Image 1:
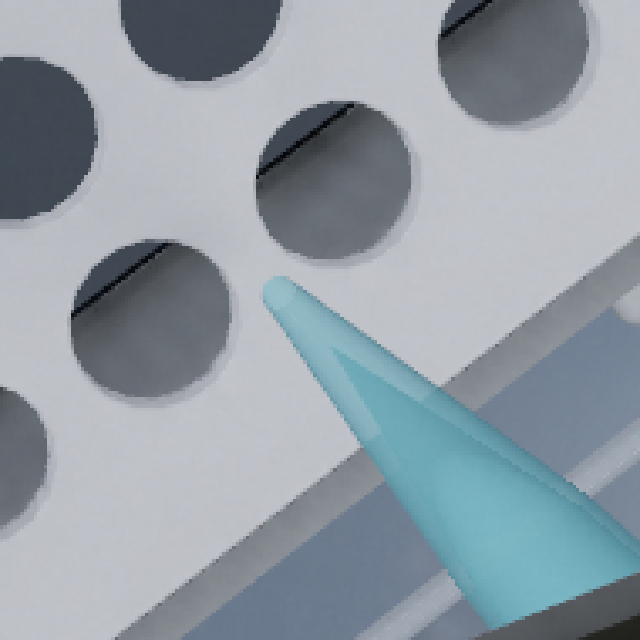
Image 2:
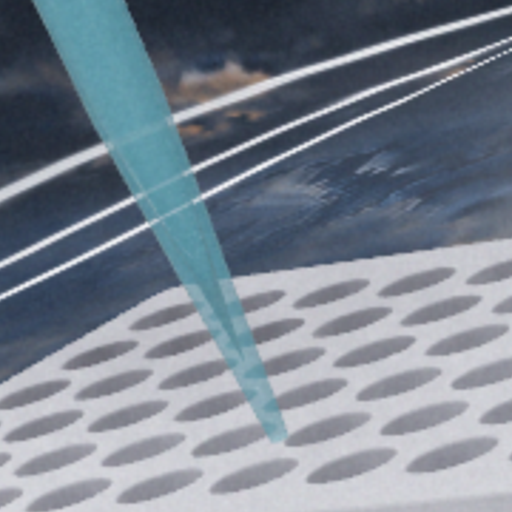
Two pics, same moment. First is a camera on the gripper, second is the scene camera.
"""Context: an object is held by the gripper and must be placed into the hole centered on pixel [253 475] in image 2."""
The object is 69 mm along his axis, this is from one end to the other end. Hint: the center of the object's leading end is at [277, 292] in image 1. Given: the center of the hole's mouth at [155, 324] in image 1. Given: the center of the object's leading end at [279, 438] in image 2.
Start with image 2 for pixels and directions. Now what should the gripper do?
Swing the object's tail end 6.1 degrees to the right and 8.9 degrees away from the viewer, pivoting on its leading end. Move the object 3.0 mm to the left and 4.5 mm away from the viewer. Then push it straight in.
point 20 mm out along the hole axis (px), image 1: [238, 426]
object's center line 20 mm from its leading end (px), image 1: [436, 452]
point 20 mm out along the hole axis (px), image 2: [179, 249]
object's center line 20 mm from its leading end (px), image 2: [183, 227]
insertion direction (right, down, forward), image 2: [0.30, 0.93, 0.20]
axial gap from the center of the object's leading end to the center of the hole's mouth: 3.4 mm
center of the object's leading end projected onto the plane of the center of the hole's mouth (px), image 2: [291, 476]
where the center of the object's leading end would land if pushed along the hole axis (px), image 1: [263, 277]
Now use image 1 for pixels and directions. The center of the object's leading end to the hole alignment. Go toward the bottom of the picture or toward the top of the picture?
down
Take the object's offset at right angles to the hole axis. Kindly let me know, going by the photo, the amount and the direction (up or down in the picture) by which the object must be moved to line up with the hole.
Down, 1.9 mm
